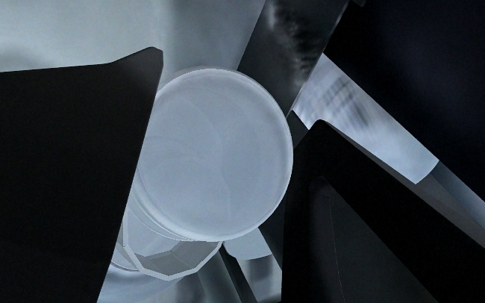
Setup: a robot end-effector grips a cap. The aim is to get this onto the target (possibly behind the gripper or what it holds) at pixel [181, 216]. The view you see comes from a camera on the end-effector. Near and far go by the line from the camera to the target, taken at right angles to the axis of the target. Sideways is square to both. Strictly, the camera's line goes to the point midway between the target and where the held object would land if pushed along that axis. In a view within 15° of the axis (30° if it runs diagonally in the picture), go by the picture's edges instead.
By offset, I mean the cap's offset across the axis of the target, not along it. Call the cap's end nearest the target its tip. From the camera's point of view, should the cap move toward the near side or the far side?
Toward the far side.

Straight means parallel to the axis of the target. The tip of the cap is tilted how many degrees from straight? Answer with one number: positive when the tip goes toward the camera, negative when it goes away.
-15°

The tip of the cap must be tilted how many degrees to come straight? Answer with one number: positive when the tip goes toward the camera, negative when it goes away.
+15°

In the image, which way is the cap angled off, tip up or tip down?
Tip down

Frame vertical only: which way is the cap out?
Toward the top
